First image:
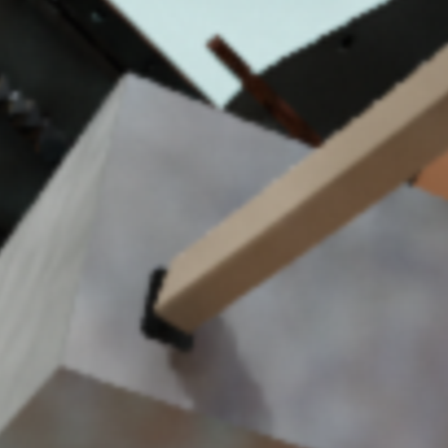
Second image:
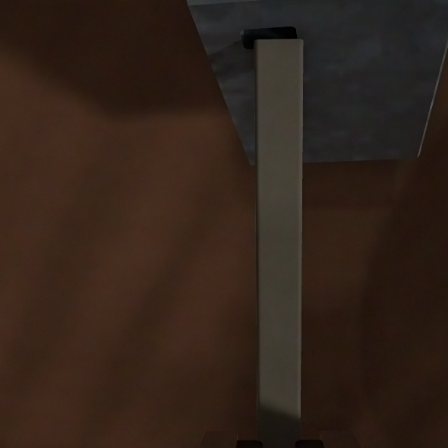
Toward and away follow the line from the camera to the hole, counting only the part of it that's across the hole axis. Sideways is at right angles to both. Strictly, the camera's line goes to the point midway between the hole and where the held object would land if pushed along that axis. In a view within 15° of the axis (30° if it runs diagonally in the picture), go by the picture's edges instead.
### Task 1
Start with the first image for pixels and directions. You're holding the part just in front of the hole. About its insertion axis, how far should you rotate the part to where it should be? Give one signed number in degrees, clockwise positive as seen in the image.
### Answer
-8°

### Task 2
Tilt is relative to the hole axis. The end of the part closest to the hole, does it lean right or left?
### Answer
It leans left.

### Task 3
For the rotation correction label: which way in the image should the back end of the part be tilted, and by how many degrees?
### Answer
Left, 7°

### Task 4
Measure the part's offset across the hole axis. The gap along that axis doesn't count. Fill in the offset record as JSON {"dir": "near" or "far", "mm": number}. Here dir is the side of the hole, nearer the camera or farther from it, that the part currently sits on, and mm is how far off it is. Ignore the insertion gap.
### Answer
{"dir": "far", "mm": 1}

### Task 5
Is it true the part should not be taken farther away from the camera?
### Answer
Yes
